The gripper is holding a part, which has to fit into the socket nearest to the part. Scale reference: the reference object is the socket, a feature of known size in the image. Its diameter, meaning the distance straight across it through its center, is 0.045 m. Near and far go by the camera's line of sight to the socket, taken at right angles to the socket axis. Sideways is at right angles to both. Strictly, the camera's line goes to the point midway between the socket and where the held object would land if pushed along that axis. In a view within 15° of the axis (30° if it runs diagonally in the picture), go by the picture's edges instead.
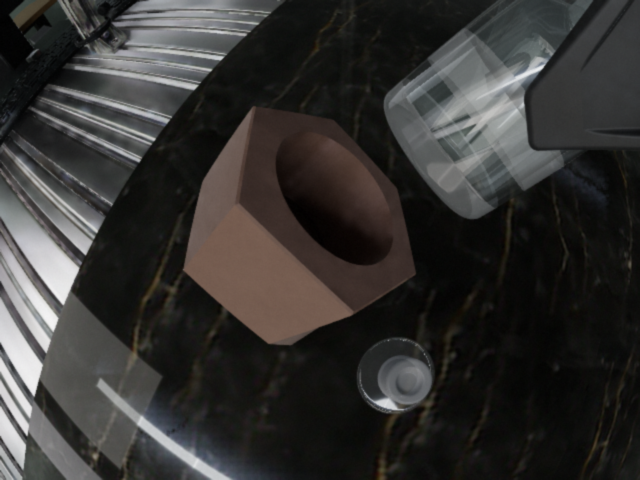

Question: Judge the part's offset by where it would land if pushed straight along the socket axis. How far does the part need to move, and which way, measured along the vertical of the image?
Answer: 7 mm toward the top
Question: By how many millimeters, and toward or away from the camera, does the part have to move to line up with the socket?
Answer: 13 mm toward the camera.
